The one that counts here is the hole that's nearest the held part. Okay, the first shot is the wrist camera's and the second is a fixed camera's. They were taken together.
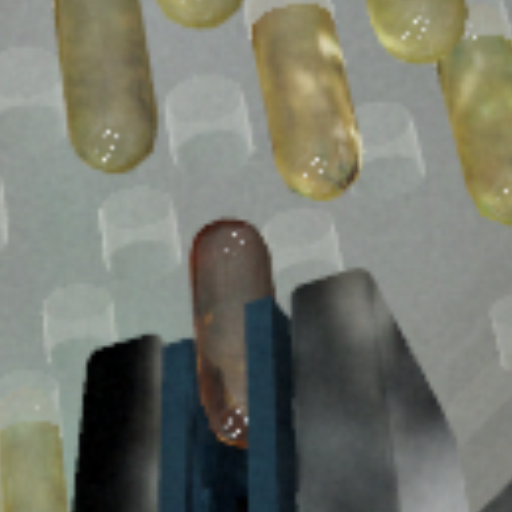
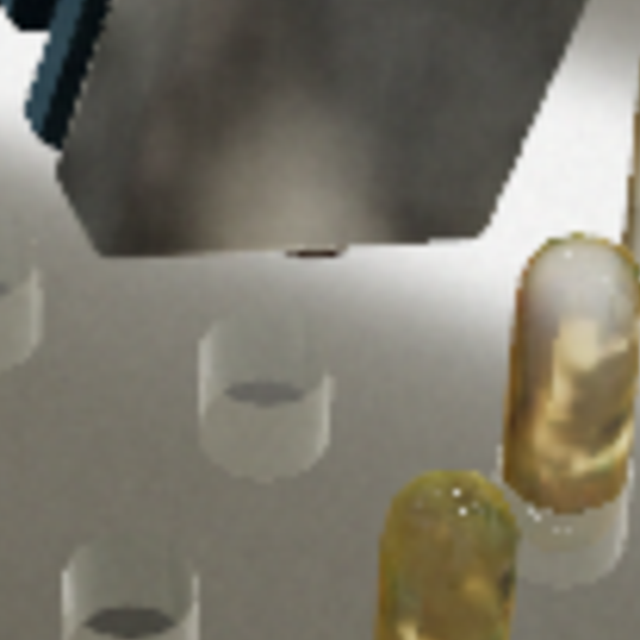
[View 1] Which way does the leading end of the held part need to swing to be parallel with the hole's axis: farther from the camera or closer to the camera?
closer
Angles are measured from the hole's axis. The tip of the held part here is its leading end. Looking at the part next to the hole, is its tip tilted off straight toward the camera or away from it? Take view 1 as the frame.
Its tip is tilted off away from the camera.
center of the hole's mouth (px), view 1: (213, 154)
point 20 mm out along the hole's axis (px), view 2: (276, 59)
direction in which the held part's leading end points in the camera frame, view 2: [-0.18, 0.65, 0.74]
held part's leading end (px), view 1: (226, 227)
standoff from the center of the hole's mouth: 8.0 mm
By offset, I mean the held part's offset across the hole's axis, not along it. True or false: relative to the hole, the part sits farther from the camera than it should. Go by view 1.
False
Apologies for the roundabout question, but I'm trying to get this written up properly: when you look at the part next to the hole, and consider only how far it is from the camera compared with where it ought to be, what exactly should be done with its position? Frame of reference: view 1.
Move it farther from the camera
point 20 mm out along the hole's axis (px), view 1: (250, 375)
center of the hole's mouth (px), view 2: (266, 355)
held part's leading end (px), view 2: (302, 241)
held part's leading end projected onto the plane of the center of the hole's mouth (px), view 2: (297, 355)
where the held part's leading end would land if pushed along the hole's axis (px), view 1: (211, 143)
